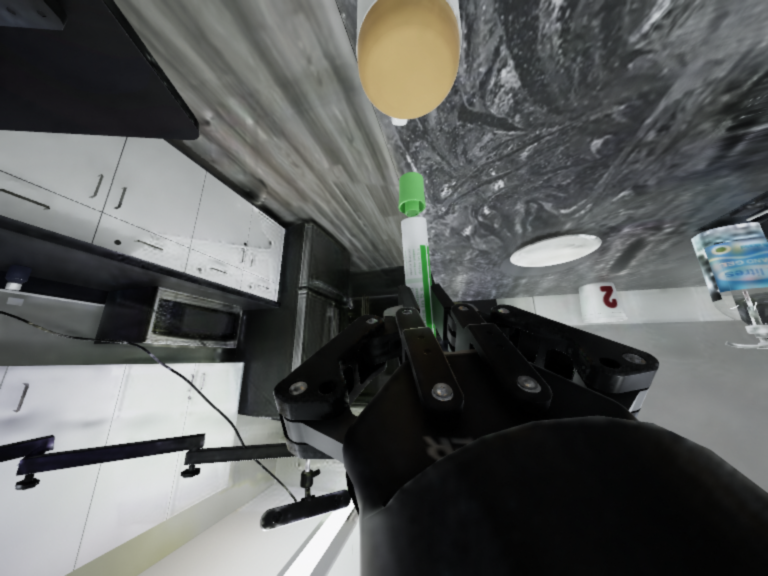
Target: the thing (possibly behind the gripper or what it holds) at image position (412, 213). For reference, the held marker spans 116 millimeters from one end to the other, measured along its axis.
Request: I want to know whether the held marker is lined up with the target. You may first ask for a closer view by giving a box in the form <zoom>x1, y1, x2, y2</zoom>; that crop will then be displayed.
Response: <zoom>360, 180, 460, 280</zoom>
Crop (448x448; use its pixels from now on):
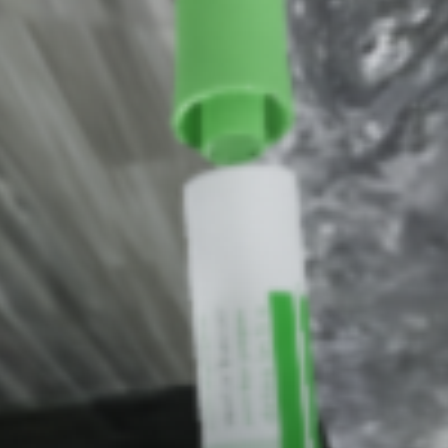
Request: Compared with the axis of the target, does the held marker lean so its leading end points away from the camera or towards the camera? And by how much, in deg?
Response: Towards, 13°
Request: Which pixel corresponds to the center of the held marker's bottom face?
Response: [239, 181]
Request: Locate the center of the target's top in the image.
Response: [234, 151]
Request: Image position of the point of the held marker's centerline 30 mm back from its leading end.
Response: [255, 377]
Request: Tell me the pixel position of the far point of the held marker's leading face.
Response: [239, 197]
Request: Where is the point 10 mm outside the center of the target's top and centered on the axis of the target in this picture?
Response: [236, 210]
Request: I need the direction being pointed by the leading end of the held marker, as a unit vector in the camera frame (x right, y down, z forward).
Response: [-0.07, -1.00, 0.06]
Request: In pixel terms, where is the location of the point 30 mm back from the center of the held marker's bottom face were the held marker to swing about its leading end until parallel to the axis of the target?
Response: [246, 366]
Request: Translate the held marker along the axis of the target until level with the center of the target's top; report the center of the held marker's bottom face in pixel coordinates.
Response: [238, 151]
